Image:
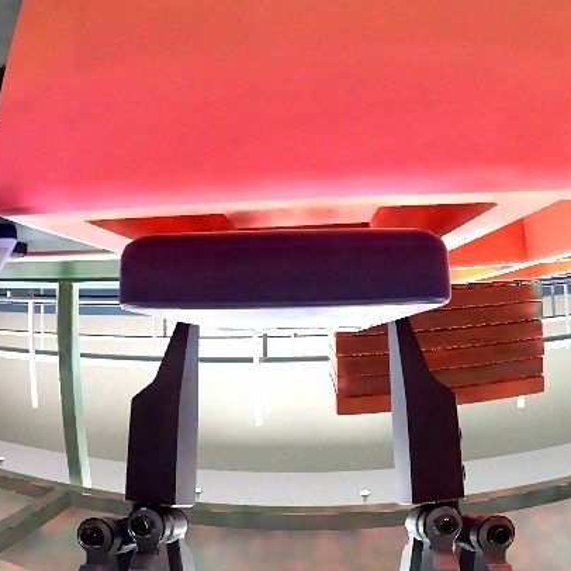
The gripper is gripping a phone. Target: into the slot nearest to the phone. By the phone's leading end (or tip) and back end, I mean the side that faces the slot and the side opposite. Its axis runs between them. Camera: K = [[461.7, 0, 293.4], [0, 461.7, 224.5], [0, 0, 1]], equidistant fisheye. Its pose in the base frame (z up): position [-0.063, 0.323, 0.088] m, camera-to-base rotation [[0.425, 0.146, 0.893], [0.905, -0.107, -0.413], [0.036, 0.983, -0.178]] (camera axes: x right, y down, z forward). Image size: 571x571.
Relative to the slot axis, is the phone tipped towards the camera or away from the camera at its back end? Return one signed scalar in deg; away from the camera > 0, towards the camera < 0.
-4

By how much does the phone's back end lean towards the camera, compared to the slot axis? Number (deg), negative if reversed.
4

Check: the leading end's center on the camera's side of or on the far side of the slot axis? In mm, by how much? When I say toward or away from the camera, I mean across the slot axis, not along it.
Can't tell exactly from this view: somewhere between 9.0 mm to the camera's side and 8.0 mm to the far side. I'd look again from closer, or from another side.

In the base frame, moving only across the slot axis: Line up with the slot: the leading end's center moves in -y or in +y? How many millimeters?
2.8 mm +y

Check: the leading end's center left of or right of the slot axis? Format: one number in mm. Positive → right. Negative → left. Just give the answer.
-2.7

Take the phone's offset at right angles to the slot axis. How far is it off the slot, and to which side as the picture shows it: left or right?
2.7 mm to the left

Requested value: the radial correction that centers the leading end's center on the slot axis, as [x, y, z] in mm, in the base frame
[0.5, 2.8, 0.0]

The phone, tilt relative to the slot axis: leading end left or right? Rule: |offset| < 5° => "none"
none

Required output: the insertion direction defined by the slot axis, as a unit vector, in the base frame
[0.00, 0.00, -1.00]

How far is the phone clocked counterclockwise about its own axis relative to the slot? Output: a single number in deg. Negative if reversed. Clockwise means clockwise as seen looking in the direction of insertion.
-1

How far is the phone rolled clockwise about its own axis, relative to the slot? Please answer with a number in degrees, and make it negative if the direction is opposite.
1

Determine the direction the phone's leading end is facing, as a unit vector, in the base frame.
[0.08, -0.02, -1.00]
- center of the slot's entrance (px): [301, 259]
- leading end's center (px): [292, 280]
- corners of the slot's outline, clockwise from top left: [83, 219], [502, 201], [377, 272], [232, 277]
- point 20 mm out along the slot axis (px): [303, 327]
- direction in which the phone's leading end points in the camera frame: [-0.02, -0.97, 0.25]
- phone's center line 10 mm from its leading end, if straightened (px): [294, 314]
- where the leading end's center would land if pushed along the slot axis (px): [292, 259]
